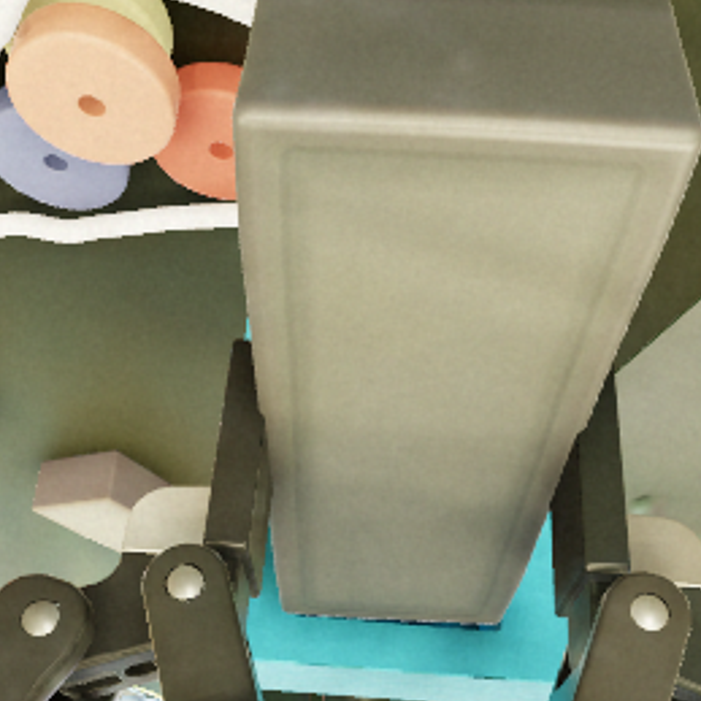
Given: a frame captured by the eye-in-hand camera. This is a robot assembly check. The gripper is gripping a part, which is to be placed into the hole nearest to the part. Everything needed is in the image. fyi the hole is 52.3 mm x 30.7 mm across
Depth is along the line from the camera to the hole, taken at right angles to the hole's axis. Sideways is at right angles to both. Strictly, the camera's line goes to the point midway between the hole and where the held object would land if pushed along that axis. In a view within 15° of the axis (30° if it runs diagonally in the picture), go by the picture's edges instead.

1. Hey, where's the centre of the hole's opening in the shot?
(397, 562)
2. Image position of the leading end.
(392, 565)
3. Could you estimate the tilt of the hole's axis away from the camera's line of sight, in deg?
19°
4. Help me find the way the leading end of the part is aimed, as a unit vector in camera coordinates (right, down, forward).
[-0.03, 0.52, 0.85]
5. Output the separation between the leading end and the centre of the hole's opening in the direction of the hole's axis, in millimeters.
6.6 mm
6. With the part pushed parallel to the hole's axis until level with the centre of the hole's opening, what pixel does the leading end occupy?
(388, 573)
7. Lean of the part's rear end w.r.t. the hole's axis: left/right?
Left
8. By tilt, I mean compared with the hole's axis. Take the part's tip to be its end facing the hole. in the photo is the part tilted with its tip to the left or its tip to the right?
right
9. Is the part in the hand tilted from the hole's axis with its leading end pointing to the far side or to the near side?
Near side
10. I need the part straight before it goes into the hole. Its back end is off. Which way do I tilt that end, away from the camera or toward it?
Toward the camera.
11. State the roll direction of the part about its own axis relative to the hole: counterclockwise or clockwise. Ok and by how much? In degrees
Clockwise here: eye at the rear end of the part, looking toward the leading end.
0°
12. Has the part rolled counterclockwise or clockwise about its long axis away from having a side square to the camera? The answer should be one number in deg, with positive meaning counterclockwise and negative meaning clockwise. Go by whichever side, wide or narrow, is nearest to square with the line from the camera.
6
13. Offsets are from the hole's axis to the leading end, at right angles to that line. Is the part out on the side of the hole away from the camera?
No
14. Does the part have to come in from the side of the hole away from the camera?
No
